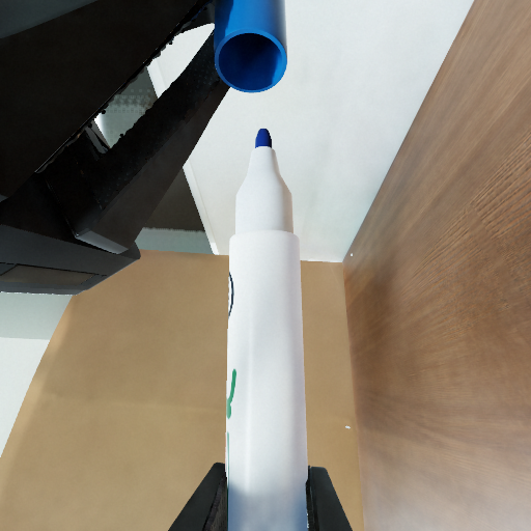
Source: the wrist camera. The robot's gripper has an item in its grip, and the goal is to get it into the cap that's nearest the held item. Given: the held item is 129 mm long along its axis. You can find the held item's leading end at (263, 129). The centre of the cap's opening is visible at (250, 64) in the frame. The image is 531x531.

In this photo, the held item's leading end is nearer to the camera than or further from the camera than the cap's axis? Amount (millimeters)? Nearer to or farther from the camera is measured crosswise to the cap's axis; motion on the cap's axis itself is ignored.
further, 9.6 mm
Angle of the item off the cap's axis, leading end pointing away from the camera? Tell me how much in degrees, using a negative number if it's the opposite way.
1
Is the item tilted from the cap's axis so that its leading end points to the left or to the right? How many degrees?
0°
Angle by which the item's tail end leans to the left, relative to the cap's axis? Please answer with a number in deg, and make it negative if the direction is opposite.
0
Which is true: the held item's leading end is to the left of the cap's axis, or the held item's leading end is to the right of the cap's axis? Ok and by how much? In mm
right, 2.6 mm
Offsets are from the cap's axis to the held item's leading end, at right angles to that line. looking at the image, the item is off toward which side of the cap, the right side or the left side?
the right side
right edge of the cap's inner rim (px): (283, 65)
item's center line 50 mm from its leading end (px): (265, 344)
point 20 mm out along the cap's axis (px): (251, 153)
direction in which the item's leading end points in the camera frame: [-0.01, -0.98, 0.17]
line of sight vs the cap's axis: 45°
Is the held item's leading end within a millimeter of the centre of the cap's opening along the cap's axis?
no
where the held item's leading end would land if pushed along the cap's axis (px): (262, 99)
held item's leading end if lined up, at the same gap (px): (251, 99)
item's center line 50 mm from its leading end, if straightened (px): (267, 343)
